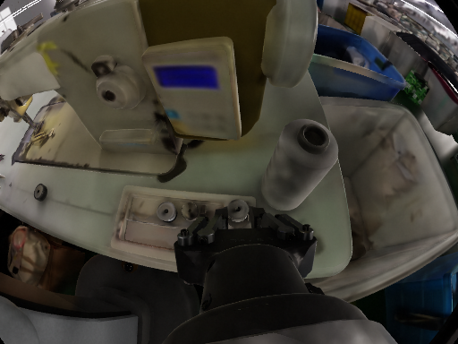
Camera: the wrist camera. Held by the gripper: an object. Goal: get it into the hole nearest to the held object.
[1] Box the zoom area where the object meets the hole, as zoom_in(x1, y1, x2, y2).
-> zoom_in(190, 170, 290, 270)
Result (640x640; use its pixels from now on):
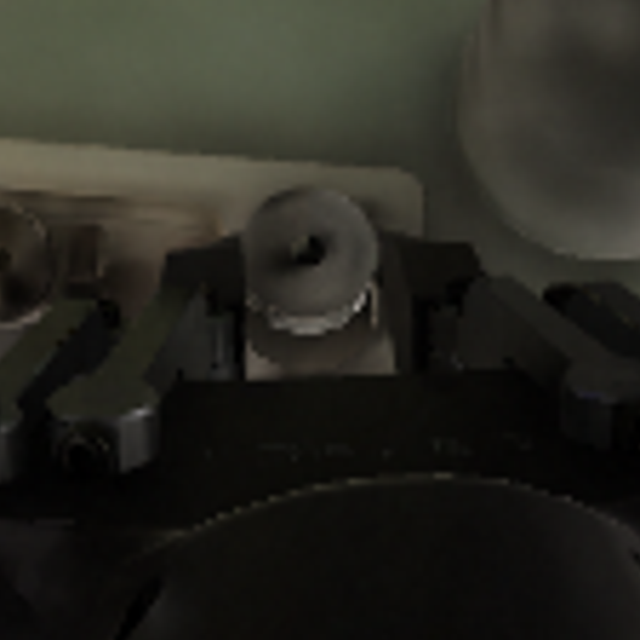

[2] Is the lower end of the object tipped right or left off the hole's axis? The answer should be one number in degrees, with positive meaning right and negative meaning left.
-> 1.4

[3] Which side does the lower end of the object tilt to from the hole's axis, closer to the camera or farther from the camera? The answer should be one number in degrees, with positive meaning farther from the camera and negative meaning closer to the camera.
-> -1.4

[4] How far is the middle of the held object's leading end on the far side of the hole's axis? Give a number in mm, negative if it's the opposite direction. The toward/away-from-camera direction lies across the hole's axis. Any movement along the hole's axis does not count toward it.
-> 6.1

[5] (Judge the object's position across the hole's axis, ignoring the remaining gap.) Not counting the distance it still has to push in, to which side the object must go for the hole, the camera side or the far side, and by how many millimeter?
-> To the camera side, 6.1 mm.
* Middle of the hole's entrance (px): (305, 301)
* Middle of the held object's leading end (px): (305, 268)
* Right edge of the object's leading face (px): (371, 281)
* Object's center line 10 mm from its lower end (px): (307, 252)
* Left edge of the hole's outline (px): (234, 286)
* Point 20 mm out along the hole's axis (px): (311, 273)
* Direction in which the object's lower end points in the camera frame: [0.01, 0.49, 0.87]

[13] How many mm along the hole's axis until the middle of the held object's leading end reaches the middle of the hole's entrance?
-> Can't tell exactly from nearly end-on: roughly 0 to 13 mm. A look from the side would help.
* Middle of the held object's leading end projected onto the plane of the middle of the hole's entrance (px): (305, 270)
